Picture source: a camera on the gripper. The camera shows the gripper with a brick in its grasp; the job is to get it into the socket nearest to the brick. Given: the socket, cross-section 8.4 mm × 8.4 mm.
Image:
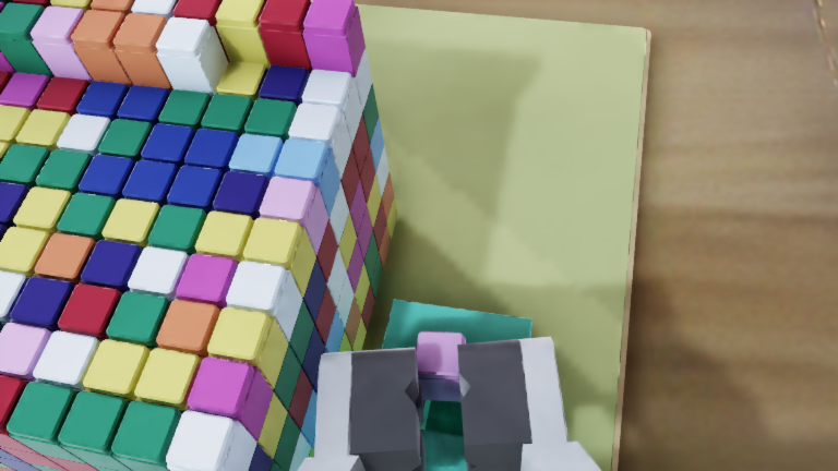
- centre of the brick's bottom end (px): (443, 379)
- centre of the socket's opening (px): (447, 410)
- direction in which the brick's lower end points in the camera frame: [0.08, 0.54, 0.84]
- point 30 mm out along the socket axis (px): (436, 340)
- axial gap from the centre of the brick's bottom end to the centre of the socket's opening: 7.0 mm
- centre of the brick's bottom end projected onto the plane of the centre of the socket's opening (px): (445, 394)
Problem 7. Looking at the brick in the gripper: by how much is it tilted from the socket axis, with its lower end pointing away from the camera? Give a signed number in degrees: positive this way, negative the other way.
-1
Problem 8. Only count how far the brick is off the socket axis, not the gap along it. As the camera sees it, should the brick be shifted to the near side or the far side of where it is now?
the near side
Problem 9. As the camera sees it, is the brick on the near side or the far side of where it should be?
the far side
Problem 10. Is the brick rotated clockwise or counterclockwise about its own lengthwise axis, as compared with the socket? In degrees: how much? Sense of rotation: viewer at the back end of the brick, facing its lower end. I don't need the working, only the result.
counterclockwise, 7°
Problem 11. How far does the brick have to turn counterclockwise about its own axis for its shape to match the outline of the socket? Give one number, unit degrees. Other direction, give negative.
-7
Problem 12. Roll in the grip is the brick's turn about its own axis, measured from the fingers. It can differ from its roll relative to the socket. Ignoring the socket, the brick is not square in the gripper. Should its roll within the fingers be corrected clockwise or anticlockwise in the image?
Anticlockwise
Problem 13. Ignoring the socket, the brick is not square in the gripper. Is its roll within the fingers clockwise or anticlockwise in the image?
Clockwise
